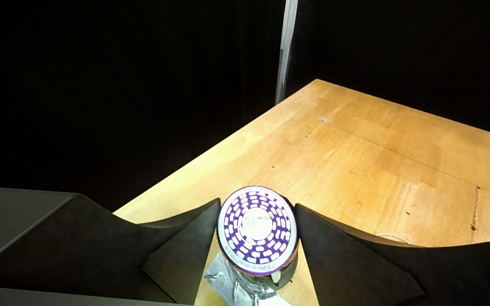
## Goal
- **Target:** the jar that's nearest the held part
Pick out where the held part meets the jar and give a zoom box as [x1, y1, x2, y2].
[150, 136, 320, 306]
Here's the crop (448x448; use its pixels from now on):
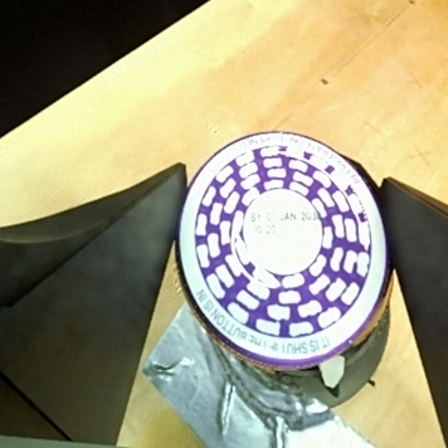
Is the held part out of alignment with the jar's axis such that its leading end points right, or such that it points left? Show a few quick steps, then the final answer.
Leading end at (280, 234)
10 mm back along its center line: (283, 226)
If it were straight, that would be at (280, 225)
The difference has a component of 3.5 px right
At about 3.31 px/mm, that's 3.5 / 3.31 = 1.1 mm
Its tail end leans asin(1.1 / 10) = 6° that way, so its leading end points left
Final answer: Left
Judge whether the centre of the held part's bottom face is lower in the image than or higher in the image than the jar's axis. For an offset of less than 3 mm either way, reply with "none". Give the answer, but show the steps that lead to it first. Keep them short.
Leading end at (280, 234), jar at (308, 223)
Gap along the axis ≈ 7.4 mm
Pushed straight on, it lands at (279, 240)
Its miss has a component of 16.4 px toward the bottom of the picture
Scale that way ≈ 3.15 px/mm
Offset = 16.4 / 3.15 = 5.2 mm
Final answer: Lower
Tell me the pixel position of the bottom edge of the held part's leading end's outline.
(285, 370)
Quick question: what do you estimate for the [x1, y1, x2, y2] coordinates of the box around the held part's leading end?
[174, 137, 383, 369]
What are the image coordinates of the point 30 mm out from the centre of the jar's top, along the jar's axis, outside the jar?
(315, 192)
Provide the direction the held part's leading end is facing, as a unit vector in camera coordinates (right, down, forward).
[-0.06, 0.61, 0.79]
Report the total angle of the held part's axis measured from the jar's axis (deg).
6 degrees
